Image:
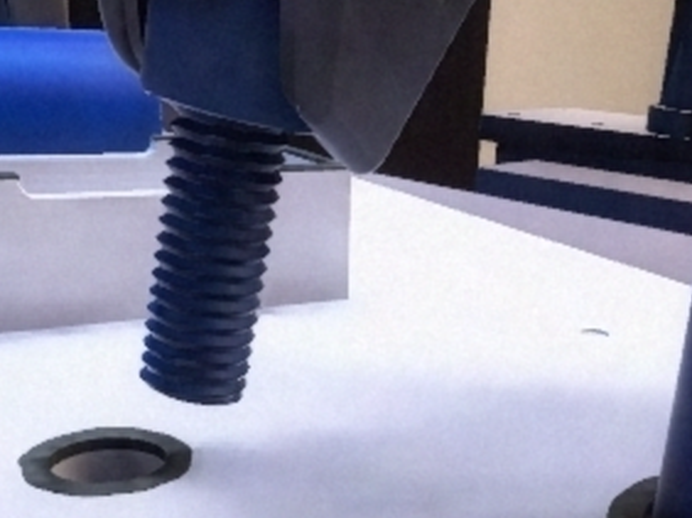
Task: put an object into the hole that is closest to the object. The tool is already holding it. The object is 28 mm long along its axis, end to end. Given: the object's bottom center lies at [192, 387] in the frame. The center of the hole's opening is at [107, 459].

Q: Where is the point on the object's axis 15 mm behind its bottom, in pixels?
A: [222, 187]
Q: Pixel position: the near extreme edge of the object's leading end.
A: [195, 406]
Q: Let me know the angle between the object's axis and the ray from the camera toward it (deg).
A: 70.4
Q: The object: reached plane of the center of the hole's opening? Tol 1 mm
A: no
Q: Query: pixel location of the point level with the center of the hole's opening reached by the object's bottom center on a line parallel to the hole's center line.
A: [195, 453]
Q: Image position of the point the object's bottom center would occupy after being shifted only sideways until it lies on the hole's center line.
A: [101, 391]
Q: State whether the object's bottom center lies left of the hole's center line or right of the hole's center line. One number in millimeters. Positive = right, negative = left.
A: 7
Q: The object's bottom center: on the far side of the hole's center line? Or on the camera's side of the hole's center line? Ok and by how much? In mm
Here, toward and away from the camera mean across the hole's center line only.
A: 0 mm
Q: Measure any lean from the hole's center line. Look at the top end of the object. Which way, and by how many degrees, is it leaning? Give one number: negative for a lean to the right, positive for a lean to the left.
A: -10.9°
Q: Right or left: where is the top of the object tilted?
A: right
